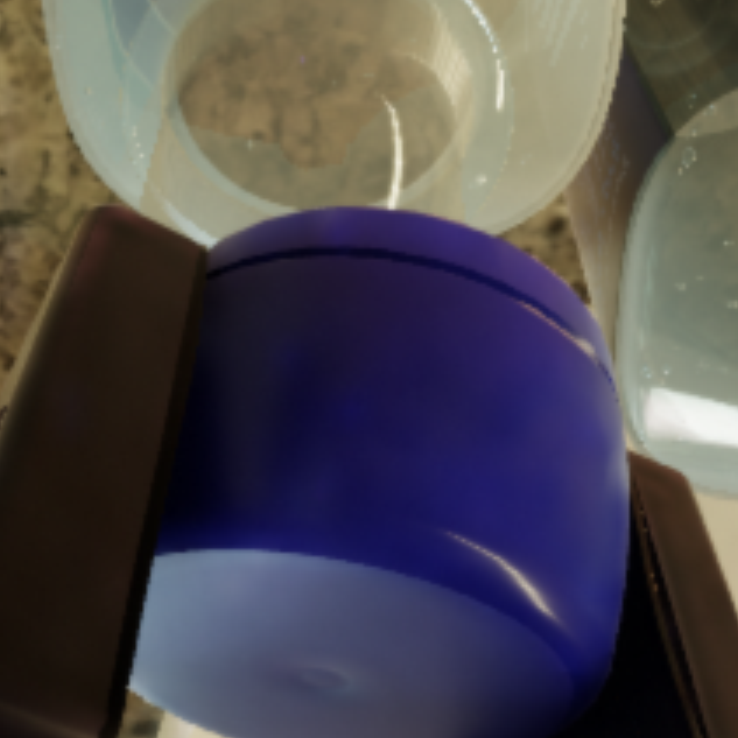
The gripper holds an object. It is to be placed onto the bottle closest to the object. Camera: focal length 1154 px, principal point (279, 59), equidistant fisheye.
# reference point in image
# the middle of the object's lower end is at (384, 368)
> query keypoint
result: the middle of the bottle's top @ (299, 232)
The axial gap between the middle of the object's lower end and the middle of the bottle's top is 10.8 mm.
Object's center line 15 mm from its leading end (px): (344, 571)
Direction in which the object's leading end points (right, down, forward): [0.20, -0.56, 0.80]
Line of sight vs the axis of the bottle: 32°
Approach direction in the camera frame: [0.08, -0.39, 0.92]
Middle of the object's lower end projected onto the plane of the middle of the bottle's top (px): (385, 274)
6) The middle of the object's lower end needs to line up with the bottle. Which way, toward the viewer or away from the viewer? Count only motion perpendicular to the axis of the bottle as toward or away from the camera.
Toward
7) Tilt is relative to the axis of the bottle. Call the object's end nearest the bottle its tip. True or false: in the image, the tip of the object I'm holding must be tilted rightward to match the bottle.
False
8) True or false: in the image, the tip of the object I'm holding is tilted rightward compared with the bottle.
True
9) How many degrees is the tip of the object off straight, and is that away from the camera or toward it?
12°, toward the camera
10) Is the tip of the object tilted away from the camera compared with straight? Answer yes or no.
no
